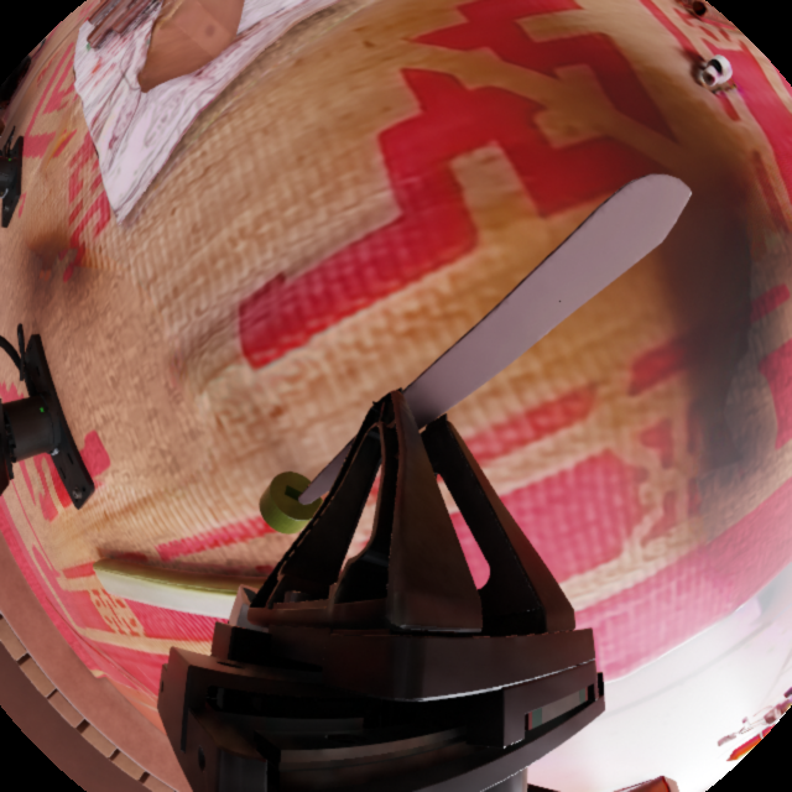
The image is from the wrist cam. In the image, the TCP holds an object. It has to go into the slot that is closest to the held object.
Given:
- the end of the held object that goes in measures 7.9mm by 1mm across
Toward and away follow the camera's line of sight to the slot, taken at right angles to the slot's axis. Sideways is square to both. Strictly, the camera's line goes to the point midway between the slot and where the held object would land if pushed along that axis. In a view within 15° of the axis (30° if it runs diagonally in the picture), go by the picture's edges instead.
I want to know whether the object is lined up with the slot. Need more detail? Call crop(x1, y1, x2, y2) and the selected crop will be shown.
crop(230, 440, 360, 570)
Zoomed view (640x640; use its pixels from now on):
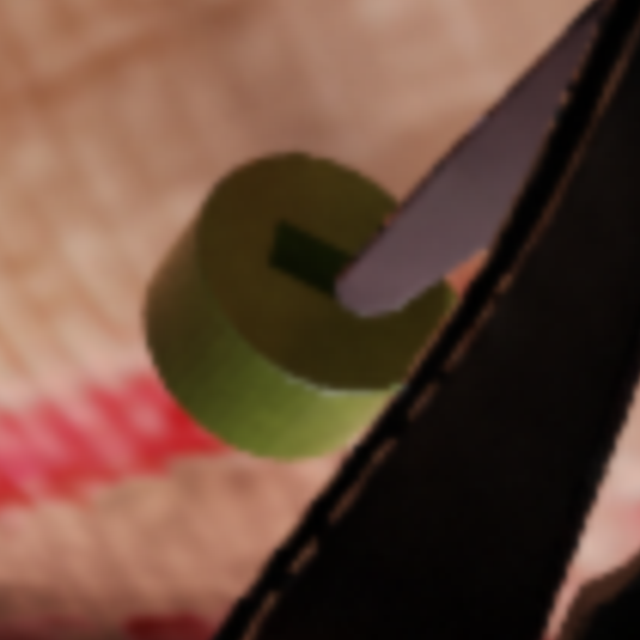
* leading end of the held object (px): (349, 306)
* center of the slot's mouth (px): (327, 269)
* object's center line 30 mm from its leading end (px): (504, 185)
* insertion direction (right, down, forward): [-0.60, 0.66, 0.46]
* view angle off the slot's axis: 40°
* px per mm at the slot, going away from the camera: 7.4
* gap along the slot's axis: 2 mm
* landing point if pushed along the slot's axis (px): (340, 315)
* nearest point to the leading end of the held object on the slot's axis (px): (336, 259)

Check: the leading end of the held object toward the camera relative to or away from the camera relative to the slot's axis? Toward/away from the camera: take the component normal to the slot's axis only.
toward

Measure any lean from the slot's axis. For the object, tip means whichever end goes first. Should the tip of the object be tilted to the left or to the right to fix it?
The tip should be tilted to the right.

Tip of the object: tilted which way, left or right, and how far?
5° to the left

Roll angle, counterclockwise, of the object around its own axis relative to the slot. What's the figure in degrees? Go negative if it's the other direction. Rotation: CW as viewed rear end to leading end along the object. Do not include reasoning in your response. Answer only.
+6

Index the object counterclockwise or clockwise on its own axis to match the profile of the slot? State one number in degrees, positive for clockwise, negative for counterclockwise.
+6

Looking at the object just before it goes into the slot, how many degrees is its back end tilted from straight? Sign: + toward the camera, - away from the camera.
+4°

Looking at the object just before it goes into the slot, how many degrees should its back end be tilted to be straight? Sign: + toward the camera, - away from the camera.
-4°
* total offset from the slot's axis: 5 mm
